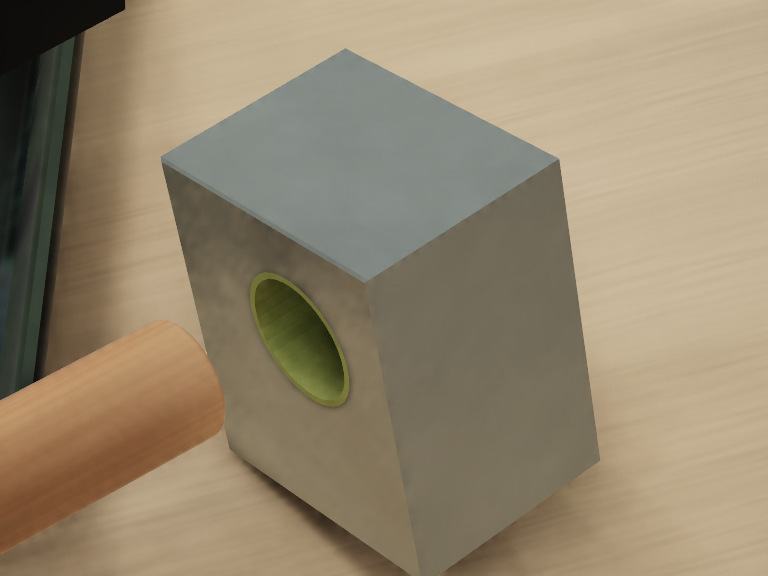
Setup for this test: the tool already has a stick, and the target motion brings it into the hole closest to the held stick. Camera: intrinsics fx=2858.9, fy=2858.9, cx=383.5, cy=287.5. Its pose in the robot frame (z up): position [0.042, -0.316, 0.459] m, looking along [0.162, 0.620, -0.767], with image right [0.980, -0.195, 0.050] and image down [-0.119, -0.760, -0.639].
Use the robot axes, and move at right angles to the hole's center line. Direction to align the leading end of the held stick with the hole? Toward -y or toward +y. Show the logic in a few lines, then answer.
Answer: Move toward the bottom of the picture ≈ 5.2 mm, along [0.43, -0.74, -0.52]
Move away from the viewer ≈ -1.1 mm, along [-0.26, 0.45, -0.86]
y: 5.2 × -0.74 + -1.1 × 0.45 = -4.3 mm
Answer: -y
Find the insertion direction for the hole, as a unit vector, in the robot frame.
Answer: [0.87, 0.50, 0.00]
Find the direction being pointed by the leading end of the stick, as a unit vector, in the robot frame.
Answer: [0.88, 0.48, -0.09]
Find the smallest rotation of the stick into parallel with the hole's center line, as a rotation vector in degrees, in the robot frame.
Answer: [2, -4, 1]
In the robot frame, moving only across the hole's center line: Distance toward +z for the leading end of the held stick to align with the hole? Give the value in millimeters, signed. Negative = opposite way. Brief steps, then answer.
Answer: Move toward the bottom of the picture ≈ 5.2 mm, along [0.43, -0.74, -0.52]
Move away from the viewer ≈ -1.1 mm, along [-0.26, 0.45, -0.86]
z: 5.2 × -0.52 + -1.1 × -0.86 = -1.8 mm
Answer: -1.8
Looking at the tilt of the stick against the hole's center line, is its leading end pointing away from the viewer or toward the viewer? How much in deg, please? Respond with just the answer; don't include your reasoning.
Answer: 3 degrees away
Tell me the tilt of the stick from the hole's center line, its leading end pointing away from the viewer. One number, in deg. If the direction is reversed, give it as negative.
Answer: +3
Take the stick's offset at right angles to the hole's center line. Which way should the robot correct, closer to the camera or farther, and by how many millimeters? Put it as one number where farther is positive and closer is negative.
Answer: -1.1 mm
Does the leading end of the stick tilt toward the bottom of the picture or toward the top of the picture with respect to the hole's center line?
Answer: down
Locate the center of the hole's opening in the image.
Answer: (298, 339)
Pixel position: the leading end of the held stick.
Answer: (188, 375)
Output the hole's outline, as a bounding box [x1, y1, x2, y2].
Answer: [255, 279, 344, 399]
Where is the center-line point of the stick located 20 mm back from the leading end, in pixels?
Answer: (98, 424)
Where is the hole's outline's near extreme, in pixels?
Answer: (324, 324)
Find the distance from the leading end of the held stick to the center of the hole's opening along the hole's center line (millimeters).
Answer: 21.6
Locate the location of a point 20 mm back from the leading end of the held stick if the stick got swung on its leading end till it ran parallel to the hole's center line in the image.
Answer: (99, 432)
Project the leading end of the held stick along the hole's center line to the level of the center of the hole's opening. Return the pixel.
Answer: (281, 317)
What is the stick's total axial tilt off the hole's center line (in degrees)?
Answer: 5
